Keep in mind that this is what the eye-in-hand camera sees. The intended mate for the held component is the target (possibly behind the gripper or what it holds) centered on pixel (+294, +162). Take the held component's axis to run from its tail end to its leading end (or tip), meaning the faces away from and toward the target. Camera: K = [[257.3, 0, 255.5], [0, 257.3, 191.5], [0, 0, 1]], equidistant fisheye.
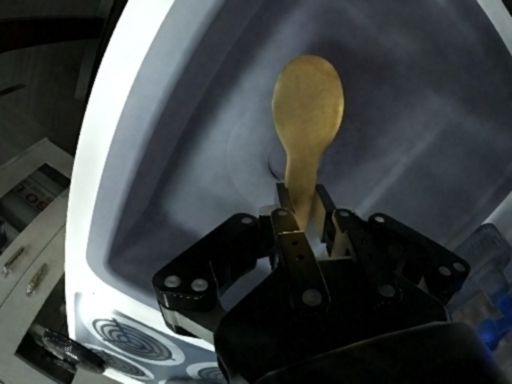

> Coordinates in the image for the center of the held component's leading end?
(297, 183)
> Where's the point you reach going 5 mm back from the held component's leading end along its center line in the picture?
(298, 187)
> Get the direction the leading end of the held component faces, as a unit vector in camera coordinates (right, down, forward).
[0.05, -0.49, 0.87]
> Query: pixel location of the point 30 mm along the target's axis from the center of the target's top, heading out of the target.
(298, 184)
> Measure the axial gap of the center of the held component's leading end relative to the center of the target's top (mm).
17 mm
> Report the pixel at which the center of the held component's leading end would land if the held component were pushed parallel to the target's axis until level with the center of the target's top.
(295, 171)
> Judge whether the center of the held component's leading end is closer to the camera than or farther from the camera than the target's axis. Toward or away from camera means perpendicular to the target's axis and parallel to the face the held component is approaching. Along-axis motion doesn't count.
Farther
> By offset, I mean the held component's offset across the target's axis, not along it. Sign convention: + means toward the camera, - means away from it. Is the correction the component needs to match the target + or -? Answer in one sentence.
The correction is +.
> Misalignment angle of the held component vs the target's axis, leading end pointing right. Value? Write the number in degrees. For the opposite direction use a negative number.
-1
